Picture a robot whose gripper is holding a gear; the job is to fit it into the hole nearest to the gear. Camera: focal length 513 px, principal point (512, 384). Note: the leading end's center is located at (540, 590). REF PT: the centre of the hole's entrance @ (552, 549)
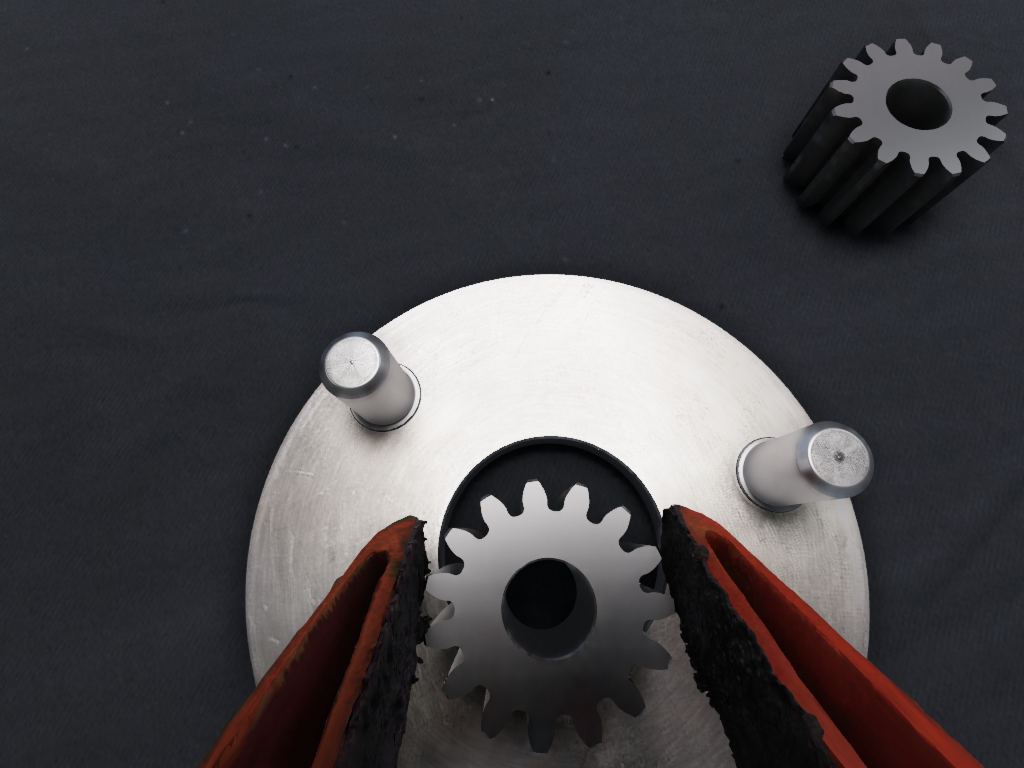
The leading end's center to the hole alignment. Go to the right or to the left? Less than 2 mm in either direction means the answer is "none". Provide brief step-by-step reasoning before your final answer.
Leading end at (540, 590), hole at (552, 549)
Gap along the axis ≈ 2.8 mm
Pushed straight in, it lands at (540, 589)
Its miss has a component of 13.3 px to the left
Scale that way ≈ 4.53 px/mm
Offset = 13.3 / 4.53 = 2.9 mm
So: Right
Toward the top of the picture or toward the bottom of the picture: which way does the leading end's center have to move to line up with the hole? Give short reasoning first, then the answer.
Leading end at (540, 590), hole at (552, 549)
Gap along the axis ≈ 2.8 mm
Pushed straight in, it lands at (540, 589)
Its miss has a component of 39.4 px toward the bottom of the picture
Scale that way ≈ 4.81 px/mm
Offset = 39.4 / 4.81 = 8.2 mm
So: Up
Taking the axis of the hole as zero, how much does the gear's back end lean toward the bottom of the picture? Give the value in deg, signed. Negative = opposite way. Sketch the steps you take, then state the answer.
Leading end at (540, 590)
20 mm back along its center line: (547, 603)
If it were straight, that would be at (544, 601)
The difference has a component of 2.2 px toward the bottom of the picture
At about 6.14 px/mm, that's 2.2 / 6.14 = 0.4 mm
Its back end leans asin(0.4 / 20) = 1° that way, so its leading end points toward the top of the picture
So: 1
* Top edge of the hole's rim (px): (550, 437)
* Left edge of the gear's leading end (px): (441, 590)
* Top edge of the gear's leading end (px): (539, 488)
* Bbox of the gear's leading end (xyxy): [442, 489, 640, 701]
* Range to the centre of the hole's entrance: 12.1 cm
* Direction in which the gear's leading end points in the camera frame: [0.00, 0.27, 0.96]
